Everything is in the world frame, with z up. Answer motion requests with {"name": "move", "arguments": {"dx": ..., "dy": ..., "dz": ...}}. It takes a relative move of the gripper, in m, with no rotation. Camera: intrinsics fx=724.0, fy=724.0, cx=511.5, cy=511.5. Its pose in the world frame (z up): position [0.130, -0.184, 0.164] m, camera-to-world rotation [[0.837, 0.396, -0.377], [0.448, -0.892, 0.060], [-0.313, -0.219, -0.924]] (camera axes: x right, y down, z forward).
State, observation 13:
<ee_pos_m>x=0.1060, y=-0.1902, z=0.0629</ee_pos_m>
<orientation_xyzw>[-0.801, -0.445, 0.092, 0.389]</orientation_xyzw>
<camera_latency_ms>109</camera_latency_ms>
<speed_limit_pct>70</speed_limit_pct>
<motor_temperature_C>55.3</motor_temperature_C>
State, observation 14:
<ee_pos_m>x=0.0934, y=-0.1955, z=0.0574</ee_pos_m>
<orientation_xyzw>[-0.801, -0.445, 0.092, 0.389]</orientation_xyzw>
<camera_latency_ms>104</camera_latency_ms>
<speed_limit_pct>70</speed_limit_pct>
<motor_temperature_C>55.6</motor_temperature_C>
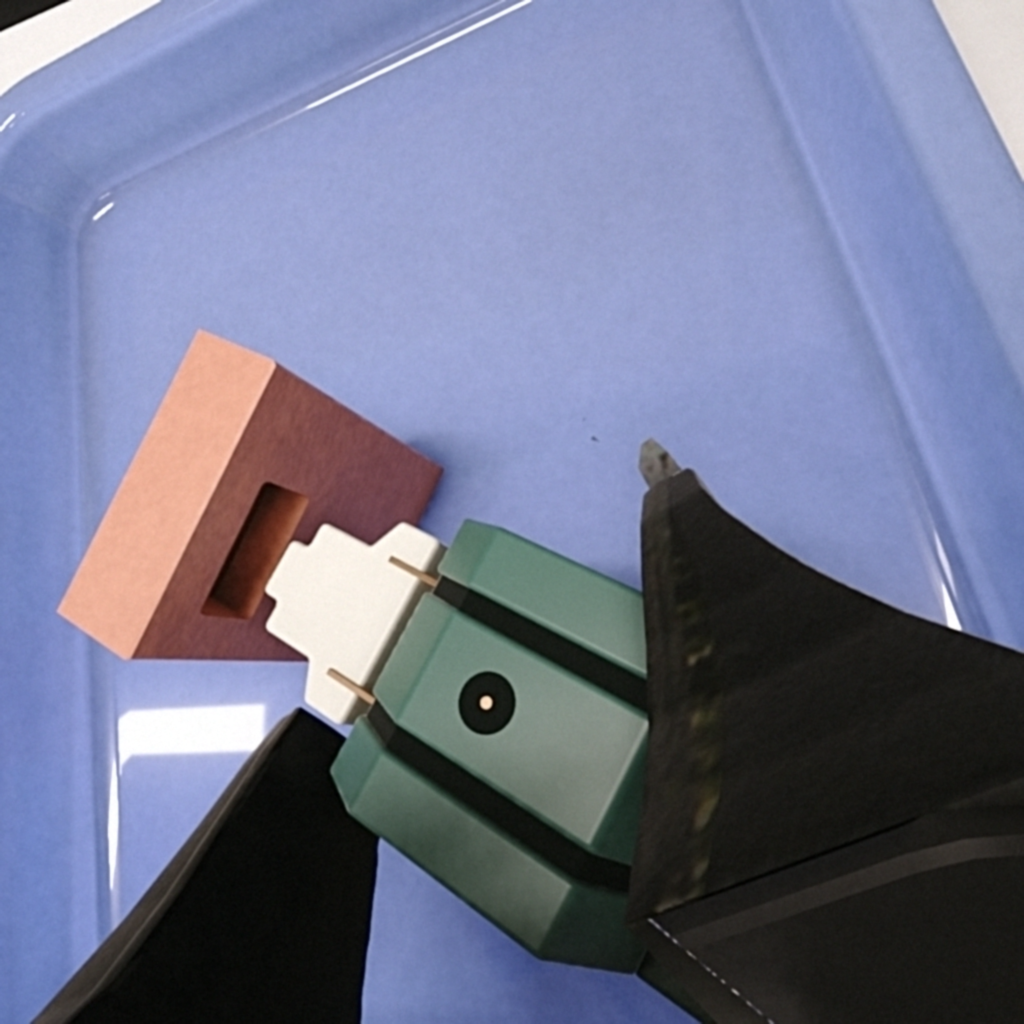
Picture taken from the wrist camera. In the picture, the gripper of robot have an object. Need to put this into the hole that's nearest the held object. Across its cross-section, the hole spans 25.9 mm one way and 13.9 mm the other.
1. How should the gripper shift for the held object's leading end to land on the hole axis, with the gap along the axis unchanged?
{"name": "move", "arguments": {"dx": 0.0000, "dy": -0.0007, "dz": -0.0024}}
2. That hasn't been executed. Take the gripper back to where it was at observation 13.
{"name": "move", "arguments": {"dx": 0.0126, "dy": 0.0053, "dz": 0.0055}}
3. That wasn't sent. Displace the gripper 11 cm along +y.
{"name": "move", "arguments": {"dx": 0.0000, "dy": 0.1100, "dz": 0.0000}}
